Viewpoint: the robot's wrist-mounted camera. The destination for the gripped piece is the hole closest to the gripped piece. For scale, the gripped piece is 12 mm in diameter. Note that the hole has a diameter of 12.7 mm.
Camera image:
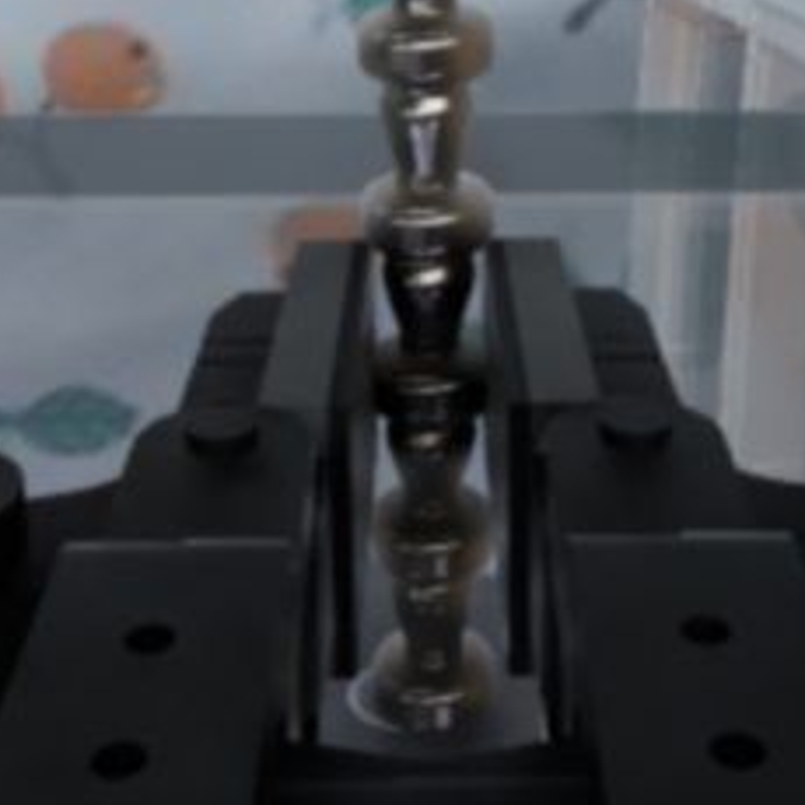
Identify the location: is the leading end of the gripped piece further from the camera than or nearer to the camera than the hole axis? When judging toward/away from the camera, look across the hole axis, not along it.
Nearer

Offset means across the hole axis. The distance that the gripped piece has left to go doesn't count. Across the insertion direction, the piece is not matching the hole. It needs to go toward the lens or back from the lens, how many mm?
Back from the lens, 5.2 mm.

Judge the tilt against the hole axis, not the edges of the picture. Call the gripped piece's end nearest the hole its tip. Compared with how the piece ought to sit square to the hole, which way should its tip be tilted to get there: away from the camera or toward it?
Toward it

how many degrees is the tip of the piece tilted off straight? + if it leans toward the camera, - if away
-6°

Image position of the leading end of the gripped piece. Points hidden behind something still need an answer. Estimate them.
[434, 703]

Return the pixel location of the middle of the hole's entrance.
[418, 692]

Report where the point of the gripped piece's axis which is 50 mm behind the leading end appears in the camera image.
[428, 213]

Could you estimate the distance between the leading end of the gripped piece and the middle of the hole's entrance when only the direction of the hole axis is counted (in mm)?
1.8 mm

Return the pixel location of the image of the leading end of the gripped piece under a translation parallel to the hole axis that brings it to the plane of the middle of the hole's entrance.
[434, 721]

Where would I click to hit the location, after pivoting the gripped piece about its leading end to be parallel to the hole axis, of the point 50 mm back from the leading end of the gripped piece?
[428, 198]

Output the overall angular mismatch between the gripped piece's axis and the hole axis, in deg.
6°
